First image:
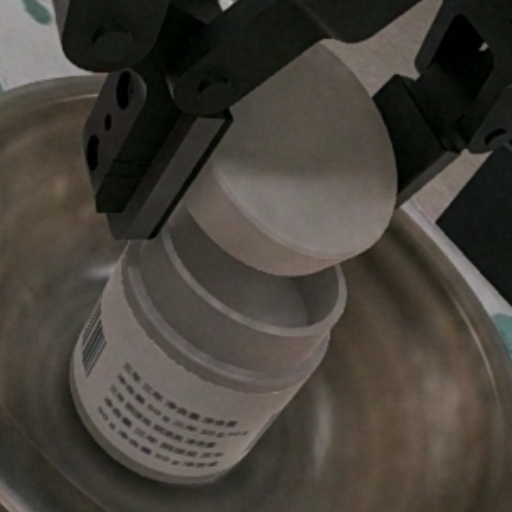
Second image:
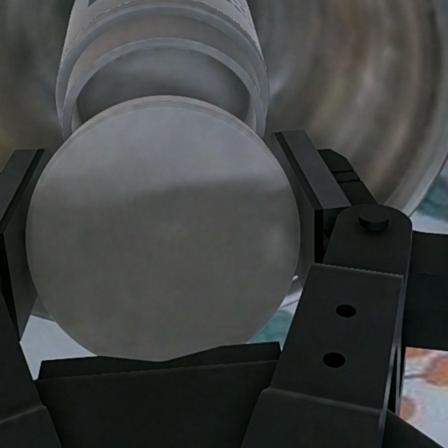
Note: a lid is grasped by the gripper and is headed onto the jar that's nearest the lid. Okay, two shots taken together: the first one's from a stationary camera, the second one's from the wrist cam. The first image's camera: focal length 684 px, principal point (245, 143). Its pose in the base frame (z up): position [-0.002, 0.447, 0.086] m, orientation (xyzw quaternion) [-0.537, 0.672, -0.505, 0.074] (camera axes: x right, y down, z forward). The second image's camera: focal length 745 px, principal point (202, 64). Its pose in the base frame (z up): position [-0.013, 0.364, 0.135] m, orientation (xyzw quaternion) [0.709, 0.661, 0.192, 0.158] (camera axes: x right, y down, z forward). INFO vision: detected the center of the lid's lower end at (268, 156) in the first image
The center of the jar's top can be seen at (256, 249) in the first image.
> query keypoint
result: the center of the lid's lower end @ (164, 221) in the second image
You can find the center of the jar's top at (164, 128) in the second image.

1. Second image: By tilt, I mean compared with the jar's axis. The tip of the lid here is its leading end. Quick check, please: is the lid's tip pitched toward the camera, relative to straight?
No
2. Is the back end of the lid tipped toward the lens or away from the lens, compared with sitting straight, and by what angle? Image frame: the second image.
Toward the lens, 25°
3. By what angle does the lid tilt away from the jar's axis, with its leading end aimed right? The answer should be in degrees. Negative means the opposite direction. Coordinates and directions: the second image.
+1
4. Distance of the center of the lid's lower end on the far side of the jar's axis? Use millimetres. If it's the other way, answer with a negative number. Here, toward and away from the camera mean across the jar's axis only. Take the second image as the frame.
+12.3
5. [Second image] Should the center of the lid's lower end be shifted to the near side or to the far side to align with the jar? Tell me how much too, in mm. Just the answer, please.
near side, 12.3 mm
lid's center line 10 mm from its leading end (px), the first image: (298, 136)
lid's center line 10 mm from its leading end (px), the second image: (164, 235)
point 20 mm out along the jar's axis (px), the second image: (166, 188)
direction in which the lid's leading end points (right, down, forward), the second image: [-0.04, -0.05, 1.00]
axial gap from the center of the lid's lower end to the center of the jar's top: 14.9 mm
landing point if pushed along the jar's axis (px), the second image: (163, 176)
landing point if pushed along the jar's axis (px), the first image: (237, 207)
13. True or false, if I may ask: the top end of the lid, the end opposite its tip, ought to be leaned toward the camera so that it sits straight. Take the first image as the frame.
False
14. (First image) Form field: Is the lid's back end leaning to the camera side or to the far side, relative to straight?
The back end leans 18° to the camera side.
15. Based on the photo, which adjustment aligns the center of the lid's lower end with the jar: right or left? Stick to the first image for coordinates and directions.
right
